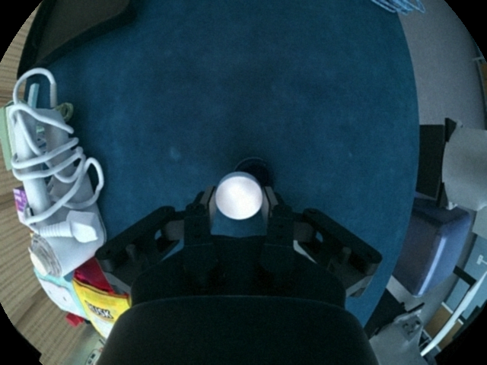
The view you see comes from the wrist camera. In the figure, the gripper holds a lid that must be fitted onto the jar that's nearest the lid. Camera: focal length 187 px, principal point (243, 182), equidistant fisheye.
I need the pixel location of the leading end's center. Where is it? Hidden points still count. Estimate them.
(239, 193)
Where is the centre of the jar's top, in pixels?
(255, 182)
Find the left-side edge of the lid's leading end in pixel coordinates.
(216, 193)
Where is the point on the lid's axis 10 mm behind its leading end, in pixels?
(239, 197)
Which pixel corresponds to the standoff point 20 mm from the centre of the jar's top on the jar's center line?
(257, 187)
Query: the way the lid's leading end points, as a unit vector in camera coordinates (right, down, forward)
[-0.01, -0.33, 0.94]
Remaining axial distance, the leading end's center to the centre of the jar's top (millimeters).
Unclear when looking along the axis: about 0 to 8 mm. A side view would help.
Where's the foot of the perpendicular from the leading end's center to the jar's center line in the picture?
(255, 183)
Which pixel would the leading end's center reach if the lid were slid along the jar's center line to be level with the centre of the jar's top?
(239, 192)
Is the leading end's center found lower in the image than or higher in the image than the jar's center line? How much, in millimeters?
Lower, 9 mm
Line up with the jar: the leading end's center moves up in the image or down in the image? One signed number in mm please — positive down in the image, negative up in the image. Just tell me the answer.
-9
